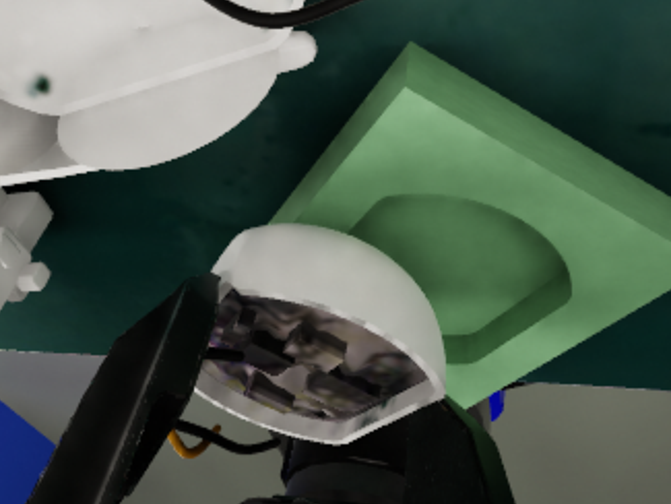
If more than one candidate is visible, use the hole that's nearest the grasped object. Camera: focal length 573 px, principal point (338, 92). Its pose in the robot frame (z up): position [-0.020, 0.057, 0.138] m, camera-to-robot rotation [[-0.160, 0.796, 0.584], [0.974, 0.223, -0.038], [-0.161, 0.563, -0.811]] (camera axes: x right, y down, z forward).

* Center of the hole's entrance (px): (432, 289)

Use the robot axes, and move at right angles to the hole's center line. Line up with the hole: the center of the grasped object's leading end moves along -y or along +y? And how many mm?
+y, 34 mm

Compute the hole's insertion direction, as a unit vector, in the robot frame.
[0.00, 0.00, -1.00]
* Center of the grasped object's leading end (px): (319, 285)

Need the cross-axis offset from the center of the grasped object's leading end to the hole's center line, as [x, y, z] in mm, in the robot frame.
[-3.5, 34.4, 0.0]
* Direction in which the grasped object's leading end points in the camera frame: [0.21, -0.62, 0.76]

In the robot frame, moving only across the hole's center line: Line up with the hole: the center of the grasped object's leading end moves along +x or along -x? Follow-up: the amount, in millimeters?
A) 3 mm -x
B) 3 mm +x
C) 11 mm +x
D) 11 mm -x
A

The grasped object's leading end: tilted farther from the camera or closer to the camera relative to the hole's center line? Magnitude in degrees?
Closer, 4°

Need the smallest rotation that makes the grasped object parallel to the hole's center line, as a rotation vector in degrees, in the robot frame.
[-2, -5, 0]
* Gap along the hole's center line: 6 mm
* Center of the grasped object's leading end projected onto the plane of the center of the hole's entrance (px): (322, 270)
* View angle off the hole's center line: 53°
